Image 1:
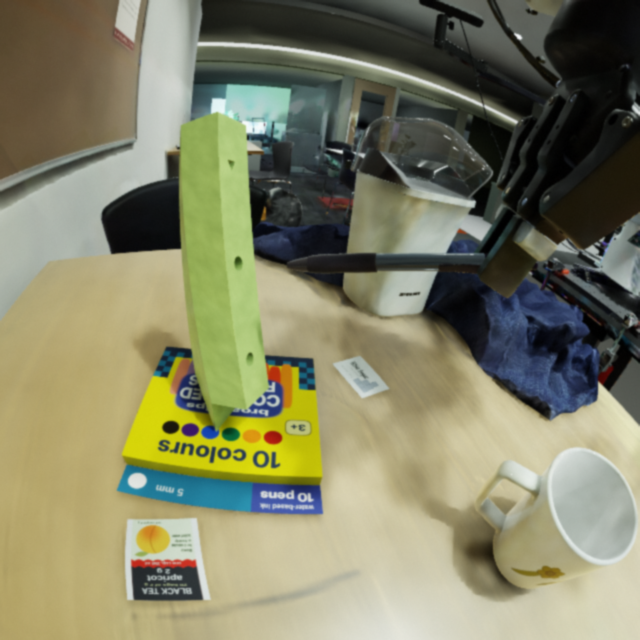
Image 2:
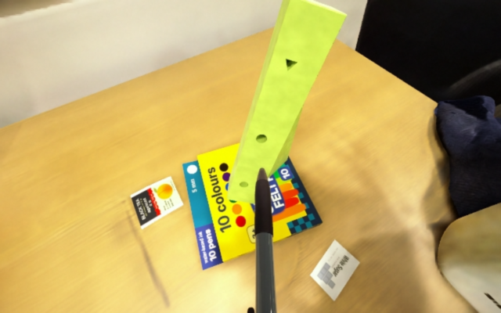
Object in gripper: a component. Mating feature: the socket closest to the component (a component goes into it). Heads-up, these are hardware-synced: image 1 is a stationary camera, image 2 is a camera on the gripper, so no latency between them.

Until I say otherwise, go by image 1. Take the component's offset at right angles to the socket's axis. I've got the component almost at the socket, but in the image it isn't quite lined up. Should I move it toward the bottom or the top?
top
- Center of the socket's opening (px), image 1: (238, 263)
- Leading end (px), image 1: (287, 265)
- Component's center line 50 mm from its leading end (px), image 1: (371, 262)
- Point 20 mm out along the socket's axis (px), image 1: (265, 261)
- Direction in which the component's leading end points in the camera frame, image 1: [-0.95, -0.02, 0.32]
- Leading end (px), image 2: (262, 169)
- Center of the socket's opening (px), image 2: (261, 138)
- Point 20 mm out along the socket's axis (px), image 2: (262, 154)
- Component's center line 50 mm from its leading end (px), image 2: (263, 231)
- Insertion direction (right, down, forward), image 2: [0.02, -0.68, 0.73]
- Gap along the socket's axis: 34.1 mm
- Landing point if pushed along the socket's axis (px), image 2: (261, 141)
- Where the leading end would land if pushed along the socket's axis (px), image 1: (239, 268)
